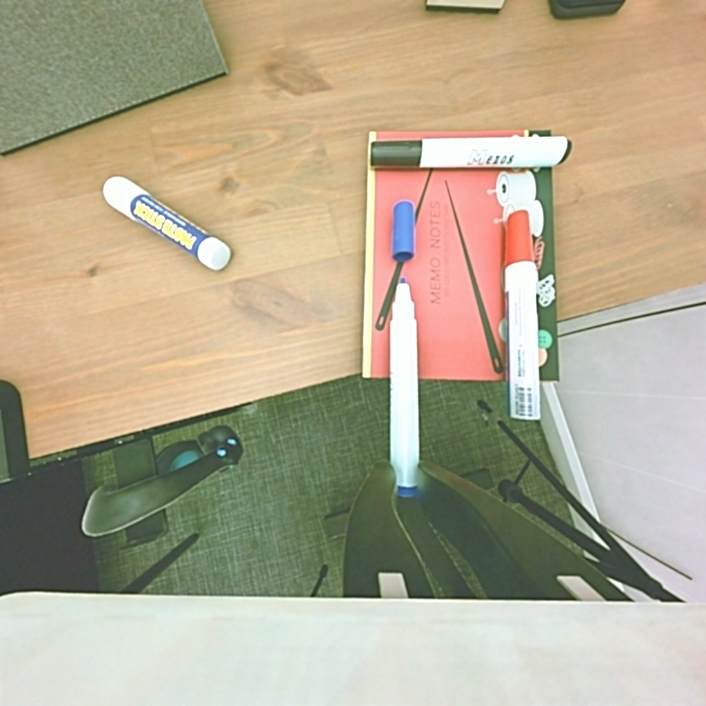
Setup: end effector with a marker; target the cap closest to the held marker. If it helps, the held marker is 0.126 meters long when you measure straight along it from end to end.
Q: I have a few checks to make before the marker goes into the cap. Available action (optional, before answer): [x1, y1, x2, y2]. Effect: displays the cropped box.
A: [340, 200, 450, 310]
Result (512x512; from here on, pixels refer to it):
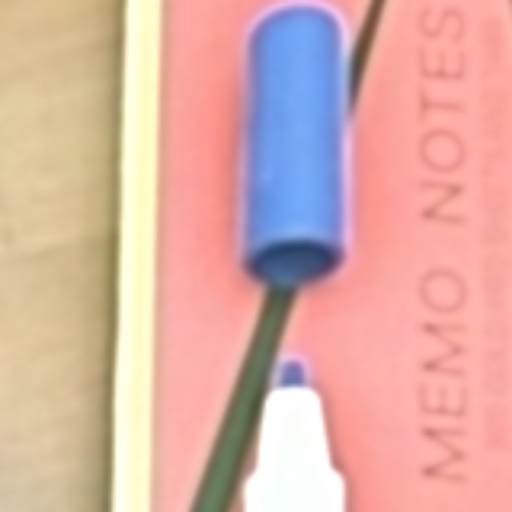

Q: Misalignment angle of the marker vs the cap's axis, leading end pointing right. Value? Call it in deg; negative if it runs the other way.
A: -1

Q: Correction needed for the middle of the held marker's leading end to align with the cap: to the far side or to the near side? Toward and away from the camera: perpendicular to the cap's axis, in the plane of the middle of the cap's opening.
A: Far side

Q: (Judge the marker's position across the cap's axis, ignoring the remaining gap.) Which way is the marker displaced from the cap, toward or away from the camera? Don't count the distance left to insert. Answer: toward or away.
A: toward

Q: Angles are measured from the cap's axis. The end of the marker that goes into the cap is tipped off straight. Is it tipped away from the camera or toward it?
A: away
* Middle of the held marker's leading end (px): [292, 361]
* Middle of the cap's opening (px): [293, 262]
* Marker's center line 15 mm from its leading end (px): [293, 464]
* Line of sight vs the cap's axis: 63°
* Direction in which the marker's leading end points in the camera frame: [0.03, -0.98, 0.18]
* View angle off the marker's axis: 62°
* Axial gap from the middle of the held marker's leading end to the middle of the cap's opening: 15.7 mm
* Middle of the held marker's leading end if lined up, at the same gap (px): [292, 370]
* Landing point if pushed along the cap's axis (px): [293, 251]
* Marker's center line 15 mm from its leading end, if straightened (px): [291, 468]
